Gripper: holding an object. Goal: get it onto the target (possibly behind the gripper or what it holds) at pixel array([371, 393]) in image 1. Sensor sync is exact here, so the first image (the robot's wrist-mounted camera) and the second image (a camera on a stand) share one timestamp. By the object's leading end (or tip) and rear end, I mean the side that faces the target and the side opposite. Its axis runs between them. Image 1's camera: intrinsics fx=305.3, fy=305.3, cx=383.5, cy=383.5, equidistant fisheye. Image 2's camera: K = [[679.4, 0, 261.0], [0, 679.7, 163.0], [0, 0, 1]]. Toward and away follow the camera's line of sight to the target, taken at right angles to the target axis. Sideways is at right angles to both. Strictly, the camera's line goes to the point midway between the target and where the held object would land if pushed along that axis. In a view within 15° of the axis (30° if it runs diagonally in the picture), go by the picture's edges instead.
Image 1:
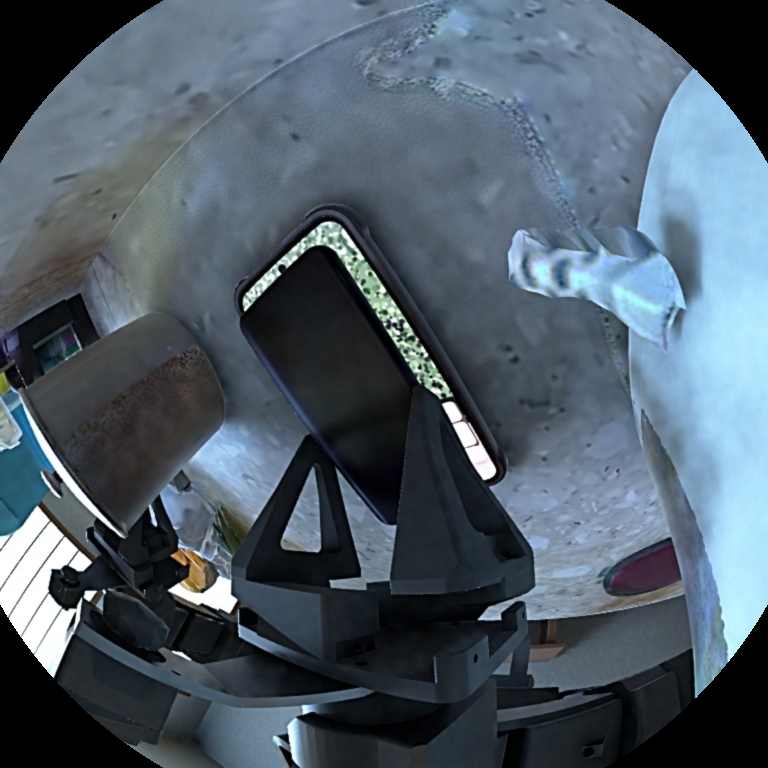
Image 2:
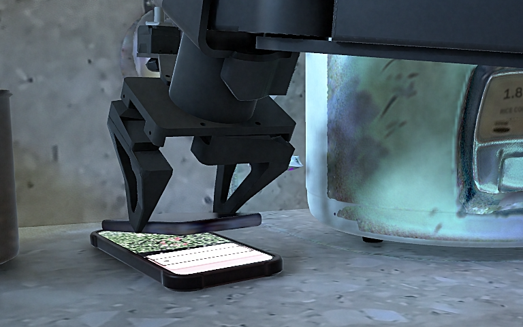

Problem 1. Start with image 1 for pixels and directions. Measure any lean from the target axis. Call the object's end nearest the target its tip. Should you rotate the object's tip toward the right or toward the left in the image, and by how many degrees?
Toward the left, 6°
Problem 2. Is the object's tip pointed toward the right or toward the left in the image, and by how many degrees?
Toward the right, 6°
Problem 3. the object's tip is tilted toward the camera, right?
no
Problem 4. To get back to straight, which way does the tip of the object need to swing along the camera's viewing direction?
Toward the camera
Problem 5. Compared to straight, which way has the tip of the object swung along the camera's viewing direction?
Away from the camera
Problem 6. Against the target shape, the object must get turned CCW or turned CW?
CW
